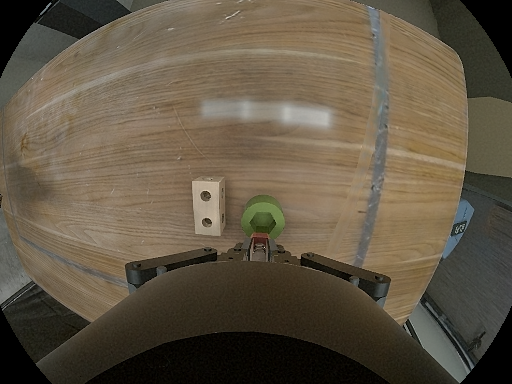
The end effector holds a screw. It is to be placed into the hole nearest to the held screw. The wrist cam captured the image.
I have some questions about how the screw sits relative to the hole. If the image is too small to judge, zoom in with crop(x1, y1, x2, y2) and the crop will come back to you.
crop(230, 190, 330, 290)
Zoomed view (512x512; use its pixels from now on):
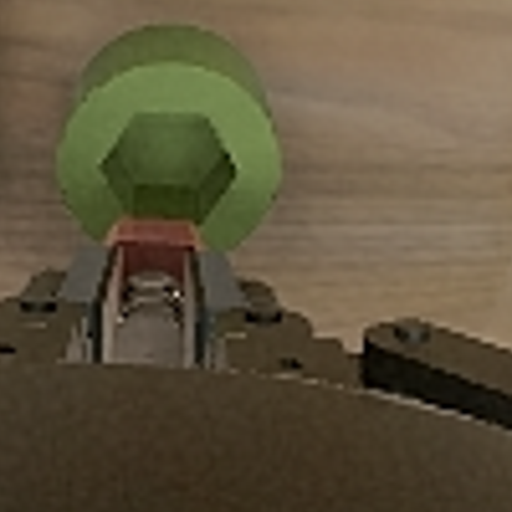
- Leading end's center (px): [152, 274]
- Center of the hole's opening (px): [168, 170]
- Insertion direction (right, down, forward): [0.04, -0.26, 0.97]
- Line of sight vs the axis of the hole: 24.1 degrees
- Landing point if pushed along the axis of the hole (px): [154, 219]
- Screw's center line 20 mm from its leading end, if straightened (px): [149, 332]
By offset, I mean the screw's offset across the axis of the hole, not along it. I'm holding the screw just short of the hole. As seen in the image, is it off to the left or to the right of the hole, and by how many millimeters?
To the left, 2.5 mm
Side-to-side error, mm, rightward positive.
-2.5 mm
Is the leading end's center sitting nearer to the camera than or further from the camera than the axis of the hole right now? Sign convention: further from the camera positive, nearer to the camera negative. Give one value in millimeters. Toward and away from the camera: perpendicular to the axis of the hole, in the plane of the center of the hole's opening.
11.4
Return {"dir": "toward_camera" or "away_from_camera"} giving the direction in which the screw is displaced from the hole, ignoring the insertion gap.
{"dir": "away_from_camera"}
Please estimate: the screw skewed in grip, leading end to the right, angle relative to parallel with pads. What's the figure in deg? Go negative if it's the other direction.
0.0
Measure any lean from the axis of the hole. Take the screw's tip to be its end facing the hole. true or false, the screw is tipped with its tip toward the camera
false
